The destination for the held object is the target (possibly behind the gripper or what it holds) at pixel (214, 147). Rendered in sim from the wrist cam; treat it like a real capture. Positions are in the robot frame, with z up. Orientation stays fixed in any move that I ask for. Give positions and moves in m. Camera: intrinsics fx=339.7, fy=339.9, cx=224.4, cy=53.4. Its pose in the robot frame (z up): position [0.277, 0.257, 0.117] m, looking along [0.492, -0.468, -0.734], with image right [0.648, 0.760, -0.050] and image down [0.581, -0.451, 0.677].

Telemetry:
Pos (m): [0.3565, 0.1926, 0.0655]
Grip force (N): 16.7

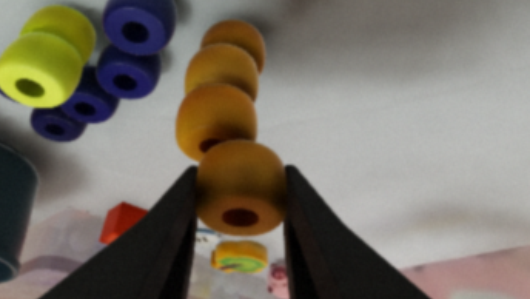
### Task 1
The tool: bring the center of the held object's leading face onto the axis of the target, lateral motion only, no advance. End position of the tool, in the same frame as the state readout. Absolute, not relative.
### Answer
[0.3494, 0.1869, 0.0655]
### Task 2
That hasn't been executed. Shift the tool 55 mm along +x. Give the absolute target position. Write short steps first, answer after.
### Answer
Now at [0.3565, 0.1926, 0.0655]
Move by [0.0550, 0.0000, 0.0000]
x: 0.3565 + 0.0550 = 0.4115
y: 0.1926 + 0.0000 = 0.1926
z: 0.0655 + 0.0000 = 0.0655
So: [0.4115, 0.1926, 0.0655]
